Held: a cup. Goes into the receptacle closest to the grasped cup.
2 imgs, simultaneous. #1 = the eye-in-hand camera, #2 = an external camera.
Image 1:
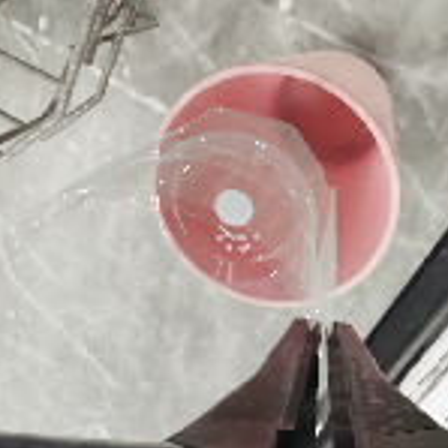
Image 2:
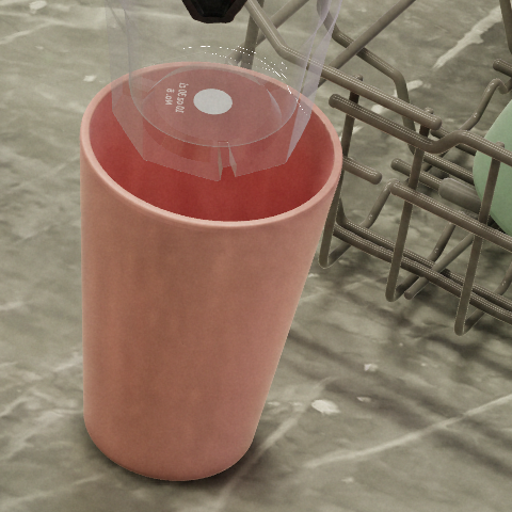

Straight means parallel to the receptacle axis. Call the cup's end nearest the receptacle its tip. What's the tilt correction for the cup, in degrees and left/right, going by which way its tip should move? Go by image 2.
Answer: 2° left

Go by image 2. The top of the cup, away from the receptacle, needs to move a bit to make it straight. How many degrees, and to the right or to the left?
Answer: 2° to the right

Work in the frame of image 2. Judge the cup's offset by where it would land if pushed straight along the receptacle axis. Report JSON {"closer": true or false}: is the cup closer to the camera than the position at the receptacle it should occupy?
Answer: {"closer": false}

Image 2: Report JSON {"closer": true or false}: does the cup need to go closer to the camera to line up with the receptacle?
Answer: {"closer": true}

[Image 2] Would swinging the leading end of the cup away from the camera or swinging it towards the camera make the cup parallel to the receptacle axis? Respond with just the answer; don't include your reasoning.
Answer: towards
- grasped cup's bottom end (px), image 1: [238, 200]
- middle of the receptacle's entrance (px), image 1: [268, 193]
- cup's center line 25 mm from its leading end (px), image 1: [219, 233]
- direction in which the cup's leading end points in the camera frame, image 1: [0.08, -0.47, 0.88]
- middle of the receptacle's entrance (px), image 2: [212, 141]
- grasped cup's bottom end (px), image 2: [211, 115]
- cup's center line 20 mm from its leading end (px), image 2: [215, 70]
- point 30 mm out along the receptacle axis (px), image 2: [223, 70]
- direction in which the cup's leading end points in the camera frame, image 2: [-0.13, 0.72, 0.68]
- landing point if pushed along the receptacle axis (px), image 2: [210, 123]
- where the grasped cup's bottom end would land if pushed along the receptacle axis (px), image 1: [241, 197]

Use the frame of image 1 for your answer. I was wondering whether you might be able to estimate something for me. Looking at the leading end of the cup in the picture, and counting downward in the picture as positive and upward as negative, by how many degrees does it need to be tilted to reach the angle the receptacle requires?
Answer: +2°
